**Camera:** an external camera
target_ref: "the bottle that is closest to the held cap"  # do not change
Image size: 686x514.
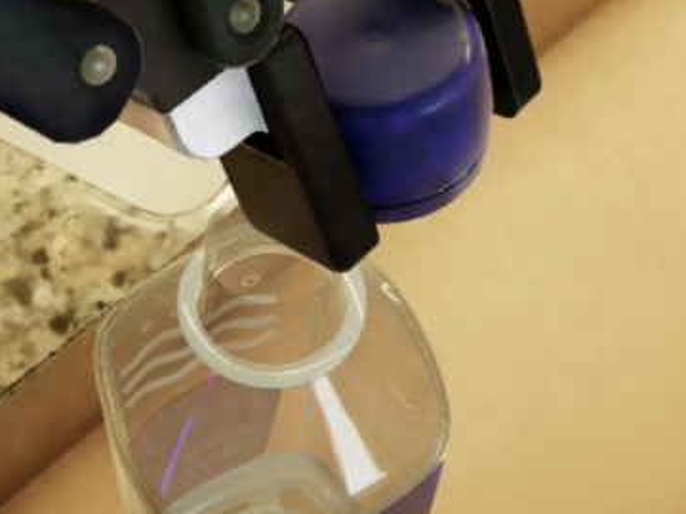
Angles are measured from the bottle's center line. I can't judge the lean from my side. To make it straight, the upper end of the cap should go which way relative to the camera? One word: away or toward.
toward
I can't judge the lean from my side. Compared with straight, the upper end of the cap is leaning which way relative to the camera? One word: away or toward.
away
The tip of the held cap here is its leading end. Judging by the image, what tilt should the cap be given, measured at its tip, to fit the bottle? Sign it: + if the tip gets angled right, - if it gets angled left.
-9°
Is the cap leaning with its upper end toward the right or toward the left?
Its upper end is leaning toward the left.
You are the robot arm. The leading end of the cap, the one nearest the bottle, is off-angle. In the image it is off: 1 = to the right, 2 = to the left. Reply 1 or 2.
1
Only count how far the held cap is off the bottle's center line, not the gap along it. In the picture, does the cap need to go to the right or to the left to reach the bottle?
It needs to go to the left.
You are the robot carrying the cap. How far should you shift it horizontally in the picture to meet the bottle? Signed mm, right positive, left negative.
-16.0 mm
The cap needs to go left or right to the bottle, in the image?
Left
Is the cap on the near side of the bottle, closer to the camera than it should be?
Yes
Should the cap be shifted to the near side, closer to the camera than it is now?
No
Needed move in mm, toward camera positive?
-2.7 mm
